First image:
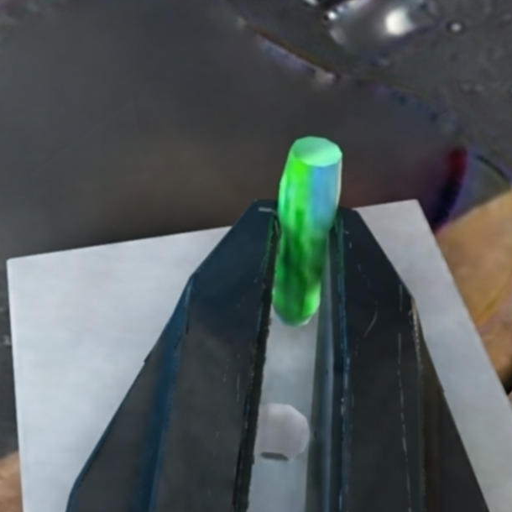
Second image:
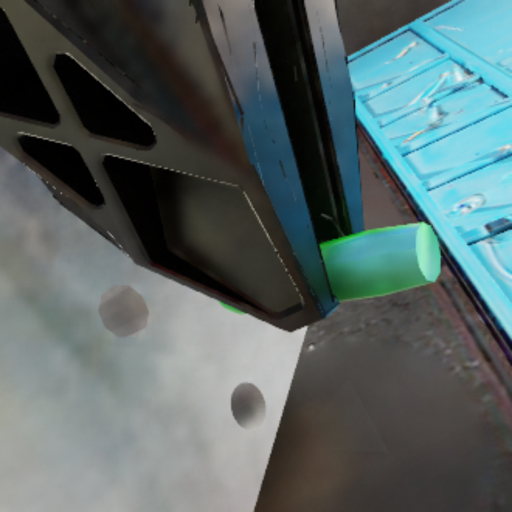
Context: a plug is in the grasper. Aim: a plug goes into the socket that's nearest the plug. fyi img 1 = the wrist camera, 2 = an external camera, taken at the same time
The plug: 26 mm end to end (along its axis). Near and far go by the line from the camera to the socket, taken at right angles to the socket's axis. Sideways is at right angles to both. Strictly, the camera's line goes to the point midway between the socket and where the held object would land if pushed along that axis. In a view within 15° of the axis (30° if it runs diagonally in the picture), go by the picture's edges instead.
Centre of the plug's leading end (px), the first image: (292, 313)
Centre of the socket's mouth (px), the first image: (277, 431)
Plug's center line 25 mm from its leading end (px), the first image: (318, 161)
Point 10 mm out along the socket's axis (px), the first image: (282, 396)
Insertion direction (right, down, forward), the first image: [-0.08, 0.68, 0.73]
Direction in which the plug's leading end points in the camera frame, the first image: [-0.12, 0.79, 0.60]
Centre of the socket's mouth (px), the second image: (124, 311)
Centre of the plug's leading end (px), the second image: (229, 293)
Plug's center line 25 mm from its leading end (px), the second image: (413, 257)
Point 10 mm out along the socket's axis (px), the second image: (156, 293)
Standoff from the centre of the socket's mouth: 23.0 mm
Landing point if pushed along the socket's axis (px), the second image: (141, 334)
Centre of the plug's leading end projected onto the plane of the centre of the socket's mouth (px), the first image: (280, 401)
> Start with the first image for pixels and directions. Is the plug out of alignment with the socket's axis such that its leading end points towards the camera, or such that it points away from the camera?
Towards
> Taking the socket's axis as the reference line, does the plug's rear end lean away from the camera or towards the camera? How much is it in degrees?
Away, 10°
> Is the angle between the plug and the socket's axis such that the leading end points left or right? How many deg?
Left, 2°
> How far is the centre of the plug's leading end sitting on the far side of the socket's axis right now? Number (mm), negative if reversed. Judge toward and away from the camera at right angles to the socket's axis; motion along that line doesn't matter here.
+4.9
